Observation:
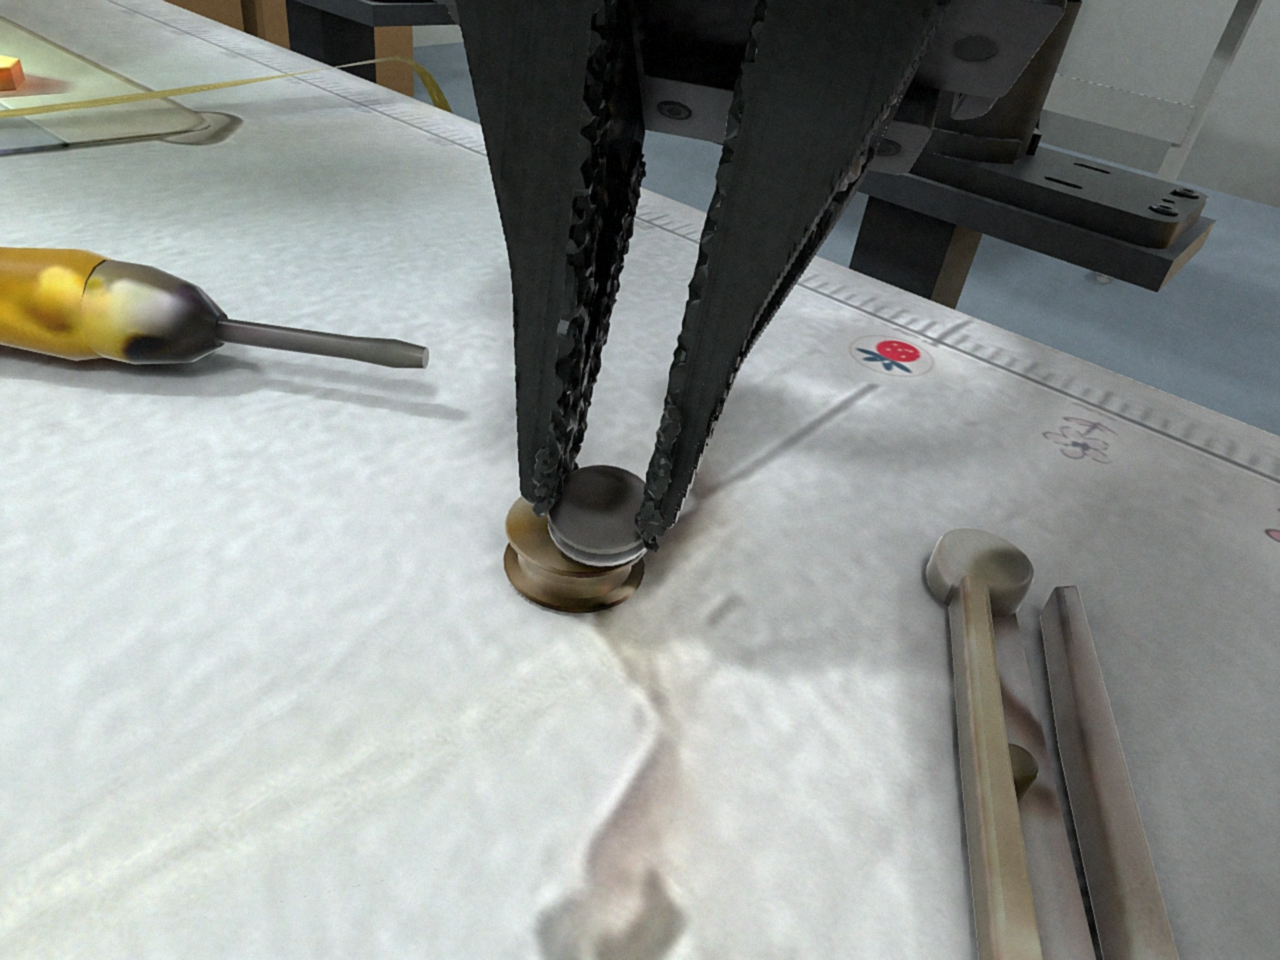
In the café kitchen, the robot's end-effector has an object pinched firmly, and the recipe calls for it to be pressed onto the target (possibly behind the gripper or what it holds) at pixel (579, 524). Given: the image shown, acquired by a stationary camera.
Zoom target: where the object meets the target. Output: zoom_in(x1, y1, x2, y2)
zoom_in(350, 350, 730, 730)
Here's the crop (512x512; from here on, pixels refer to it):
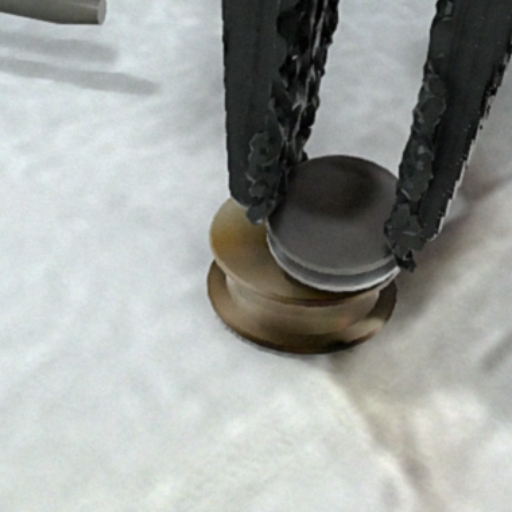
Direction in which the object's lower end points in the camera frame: [-0.08, 0.65, 0.76]
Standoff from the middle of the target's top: 3.6 mm
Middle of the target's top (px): (308, 235)
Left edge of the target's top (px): (209, 223)

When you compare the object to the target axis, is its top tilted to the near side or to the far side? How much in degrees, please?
14° to the near side

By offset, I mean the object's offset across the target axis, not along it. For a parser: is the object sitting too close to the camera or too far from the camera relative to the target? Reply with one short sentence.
It is too close to the camera.

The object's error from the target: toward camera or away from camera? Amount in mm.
Toward camera, 3.2 mm.
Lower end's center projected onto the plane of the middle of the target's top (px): (336, 255)
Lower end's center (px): (339, 232)
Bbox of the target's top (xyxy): [209, 176, 404, 301]

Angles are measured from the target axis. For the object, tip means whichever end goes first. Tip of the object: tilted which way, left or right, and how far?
2° to the right
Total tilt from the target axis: 14°
